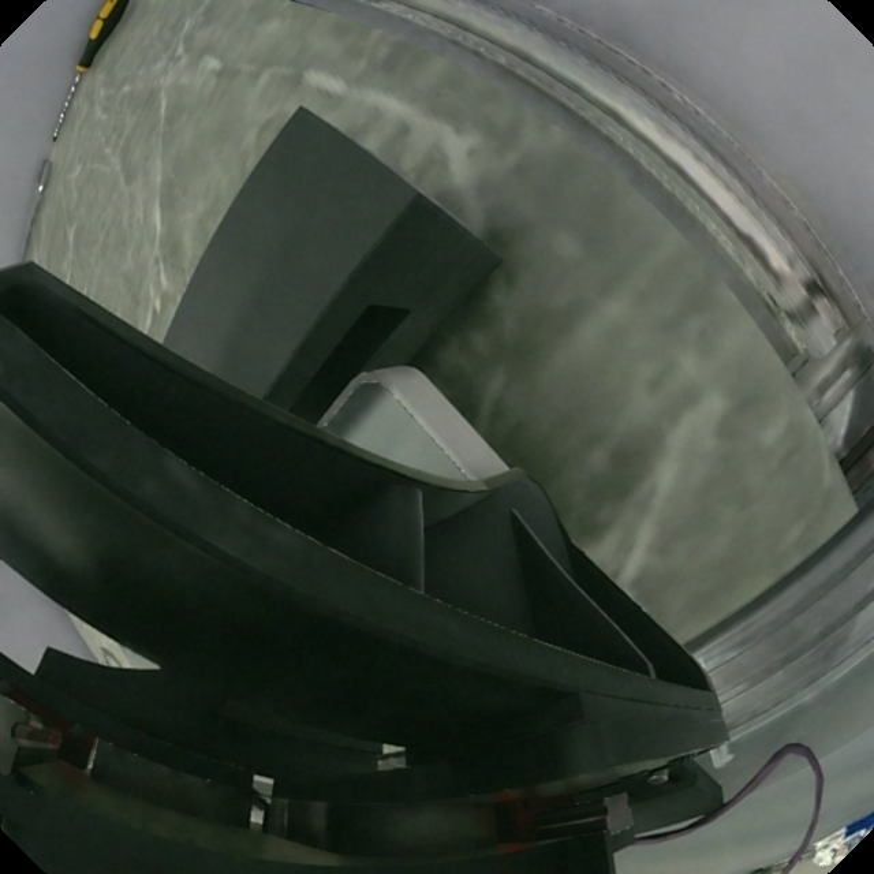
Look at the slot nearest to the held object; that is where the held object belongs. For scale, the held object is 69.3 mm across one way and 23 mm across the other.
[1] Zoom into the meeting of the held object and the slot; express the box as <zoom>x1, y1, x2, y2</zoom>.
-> <zoom>180, 130, 580, 530</zoom>
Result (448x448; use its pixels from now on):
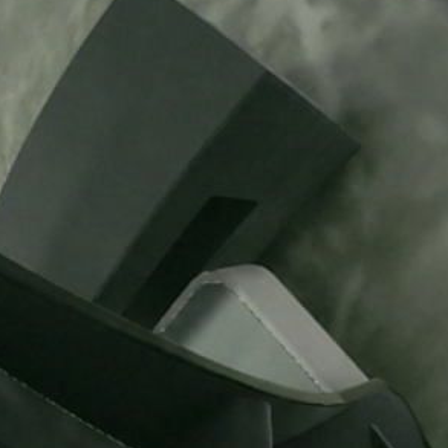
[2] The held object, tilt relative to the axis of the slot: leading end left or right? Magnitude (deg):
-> 0.2° right
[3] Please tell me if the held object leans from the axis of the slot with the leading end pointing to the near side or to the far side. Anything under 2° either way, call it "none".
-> none
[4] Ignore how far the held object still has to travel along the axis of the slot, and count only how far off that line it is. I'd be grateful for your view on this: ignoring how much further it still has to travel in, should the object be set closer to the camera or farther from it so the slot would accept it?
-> closer
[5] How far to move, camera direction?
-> 20.0 mm toward the camera.
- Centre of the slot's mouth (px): [152, 304]
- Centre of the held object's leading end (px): [163, 336]
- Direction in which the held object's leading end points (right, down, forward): [-0.67, -0.74, 0.06]
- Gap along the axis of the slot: 3.2 mm
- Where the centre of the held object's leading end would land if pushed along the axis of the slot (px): [156, 328]
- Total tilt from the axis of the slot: 0.8°
